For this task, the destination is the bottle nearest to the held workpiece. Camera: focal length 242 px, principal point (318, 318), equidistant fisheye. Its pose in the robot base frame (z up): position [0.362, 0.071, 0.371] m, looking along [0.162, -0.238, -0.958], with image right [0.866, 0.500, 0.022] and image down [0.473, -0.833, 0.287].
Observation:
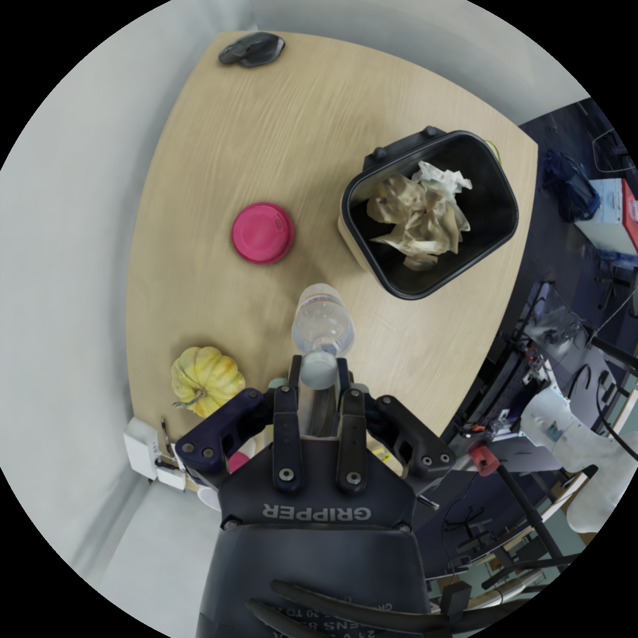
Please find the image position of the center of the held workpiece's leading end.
(319, 365)

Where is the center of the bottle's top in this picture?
(325, 354)

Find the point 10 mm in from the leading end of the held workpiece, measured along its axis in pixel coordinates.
(319, 373)

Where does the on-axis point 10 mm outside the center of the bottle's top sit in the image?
(326, 359)

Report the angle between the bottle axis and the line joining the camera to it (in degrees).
25.1

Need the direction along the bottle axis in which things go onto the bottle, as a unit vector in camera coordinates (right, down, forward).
[-0.02, -0.29, 0.96]

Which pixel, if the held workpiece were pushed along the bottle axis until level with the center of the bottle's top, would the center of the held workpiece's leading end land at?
(318, 354)

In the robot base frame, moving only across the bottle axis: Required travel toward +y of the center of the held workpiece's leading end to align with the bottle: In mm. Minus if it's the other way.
+3

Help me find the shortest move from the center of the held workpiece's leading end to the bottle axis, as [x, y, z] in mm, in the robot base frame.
[5.0, 3.3, 0.0]

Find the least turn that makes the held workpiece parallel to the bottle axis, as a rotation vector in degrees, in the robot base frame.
[-7, -2, 0]

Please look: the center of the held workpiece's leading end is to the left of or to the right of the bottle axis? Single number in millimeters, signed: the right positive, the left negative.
-6

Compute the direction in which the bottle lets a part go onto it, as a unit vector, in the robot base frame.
[0.00, 0.00, -1.00]

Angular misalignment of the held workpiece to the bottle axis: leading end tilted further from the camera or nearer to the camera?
nearer

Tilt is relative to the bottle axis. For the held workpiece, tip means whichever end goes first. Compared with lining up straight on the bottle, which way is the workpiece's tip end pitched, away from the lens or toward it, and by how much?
Toward the lens, 6.8°
